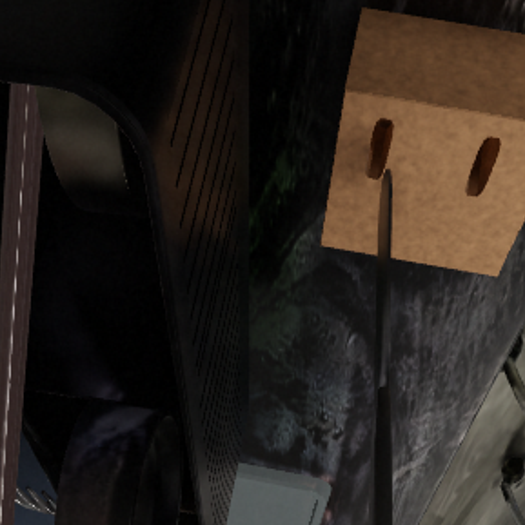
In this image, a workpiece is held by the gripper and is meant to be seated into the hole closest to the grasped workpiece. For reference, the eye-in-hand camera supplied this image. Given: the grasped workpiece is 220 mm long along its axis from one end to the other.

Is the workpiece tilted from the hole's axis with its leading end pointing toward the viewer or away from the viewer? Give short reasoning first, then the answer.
If it were straight, the workpiece would be seen about 40° from end-on
It's seen about 31° from end-on
Its back end leans 40 - 31 = 9° toward the viewer, so its leading end points away from the viewer
So: Away
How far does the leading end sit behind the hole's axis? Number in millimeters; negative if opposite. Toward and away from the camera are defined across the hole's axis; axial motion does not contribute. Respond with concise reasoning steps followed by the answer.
Leading end at (385, 178), hole at (379, 150)
Gap along the axis ≈ 11.0 mm
Pushed straight in, it lands at (389, 154)
Its miss has a component of 3.1 px away from the viewer
Scale that way ≈ 2.77 px/mm
Offset = 3.1 / 2.77 = 1.1 mm
So: 1.1
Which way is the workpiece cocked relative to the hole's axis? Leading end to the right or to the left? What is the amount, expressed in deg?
6 degrees left
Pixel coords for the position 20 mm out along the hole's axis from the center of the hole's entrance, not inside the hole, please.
(370, 194)
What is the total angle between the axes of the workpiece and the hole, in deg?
11
